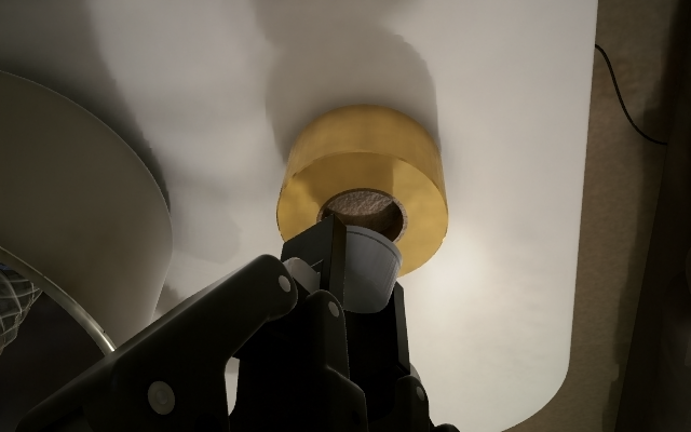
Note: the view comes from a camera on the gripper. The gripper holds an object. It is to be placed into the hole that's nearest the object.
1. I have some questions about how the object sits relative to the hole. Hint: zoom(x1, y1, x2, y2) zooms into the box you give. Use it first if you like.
zoom(270, 140, 430, 300)
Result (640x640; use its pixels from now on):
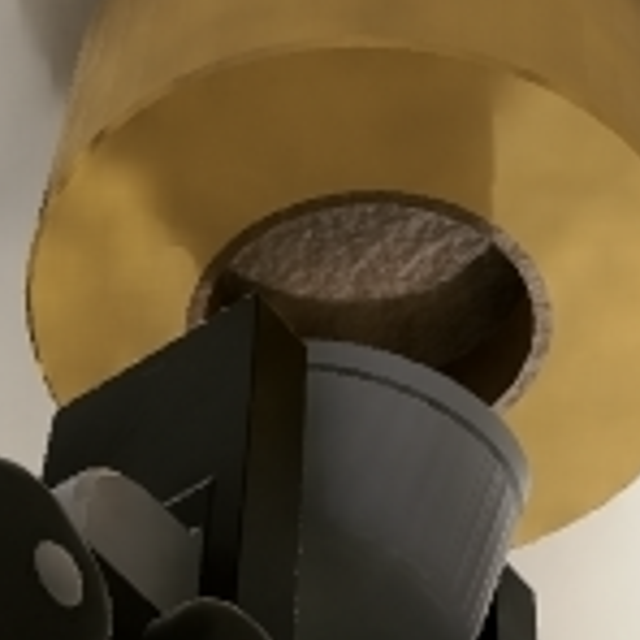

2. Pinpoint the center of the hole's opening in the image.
(367, 332)

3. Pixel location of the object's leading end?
(365, 445)

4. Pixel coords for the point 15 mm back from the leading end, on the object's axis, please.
(306, 590)

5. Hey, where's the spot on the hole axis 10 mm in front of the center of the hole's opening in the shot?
(362, 406)

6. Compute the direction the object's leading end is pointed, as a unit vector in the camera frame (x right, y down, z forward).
[0.34, -0.74, 0.58]

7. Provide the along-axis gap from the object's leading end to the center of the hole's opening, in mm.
16.0 mm

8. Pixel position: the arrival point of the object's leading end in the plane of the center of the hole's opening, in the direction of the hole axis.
(372, 325)

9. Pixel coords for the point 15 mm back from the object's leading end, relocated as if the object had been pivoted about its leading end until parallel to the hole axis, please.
(358, 574)

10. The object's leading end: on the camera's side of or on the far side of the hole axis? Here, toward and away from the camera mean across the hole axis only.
Camera's side

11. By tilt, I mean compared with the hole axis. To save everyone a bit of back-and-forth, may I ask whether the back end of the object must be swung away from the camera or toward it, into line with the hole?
Toward

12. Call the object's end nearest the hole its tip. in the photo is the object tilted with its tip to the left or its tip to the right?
right
